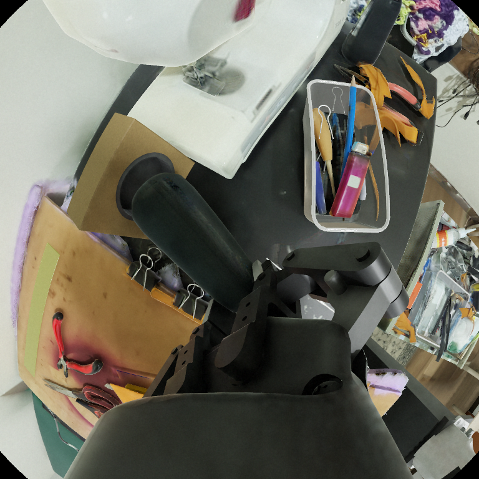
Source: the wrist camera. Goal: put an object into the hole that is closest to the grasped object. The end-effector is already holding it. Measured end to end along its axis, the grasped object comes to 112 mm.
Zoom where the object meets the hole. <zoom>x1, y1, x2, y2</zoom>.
<zoom>110, 60, 390, 340</zoom>
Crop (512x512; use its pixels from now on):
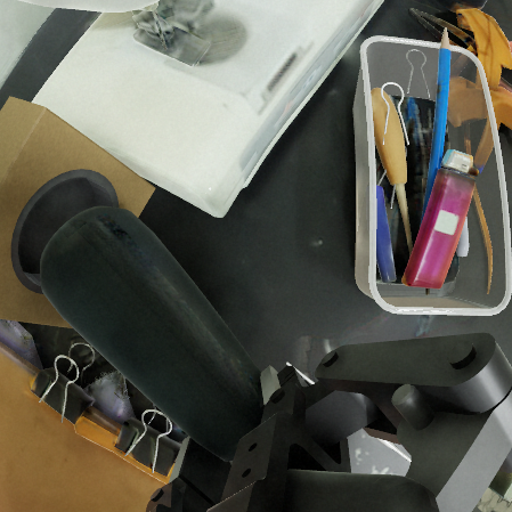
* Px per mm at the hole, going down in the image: 2.3
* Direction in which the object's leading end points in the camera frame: [-0.69, -0.72, 0.05]
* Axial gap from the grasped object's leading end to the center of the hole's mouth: 6.9 mm
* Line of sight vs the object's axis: 62°
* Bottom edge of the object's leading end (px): [44, 274]

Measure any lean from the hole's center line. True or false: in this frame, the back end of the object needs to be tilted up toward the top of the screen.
True

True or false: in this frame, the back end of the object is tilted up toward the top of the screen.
False
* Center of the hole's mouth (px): [68, 234]
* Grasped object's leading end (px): [77, 241]
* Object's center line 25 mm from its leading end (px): [112, 281]
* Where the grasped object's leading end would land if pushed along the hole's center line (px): [68, 235]

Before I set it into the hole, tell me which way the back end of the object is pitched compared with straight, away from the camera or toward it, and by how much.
Away from the camera by 16°
